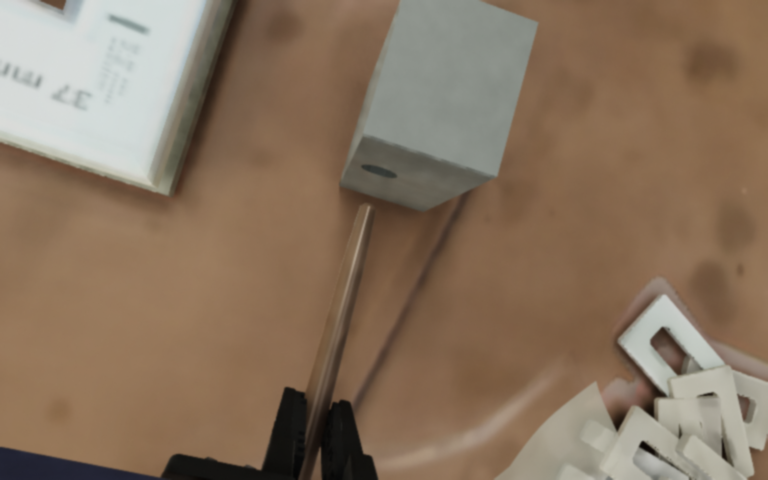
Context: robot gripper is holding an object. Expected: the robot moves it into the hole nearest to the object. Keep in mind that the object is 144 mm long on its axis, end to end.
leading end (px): (369, 204)
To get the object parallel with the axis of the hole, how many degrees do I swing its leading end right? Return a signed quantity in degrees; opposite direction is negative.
1.4
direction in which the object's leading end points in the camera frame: [0.25, -0.96, 0.09]
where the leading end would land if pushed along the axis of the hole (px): (379, 168)
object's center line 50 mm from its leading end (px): (329, 353)
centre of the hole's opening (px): (379, 171)
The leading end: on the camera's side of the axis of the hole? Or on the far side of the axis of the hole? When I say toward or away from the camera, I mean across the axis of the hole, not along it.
camera's side
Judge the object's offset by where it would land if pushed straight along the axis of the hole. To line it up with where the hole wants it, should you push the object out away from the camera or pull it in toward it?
Push out
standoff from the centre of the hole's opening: 12.4 mm
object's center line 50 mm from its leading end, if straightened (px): (326, 352)
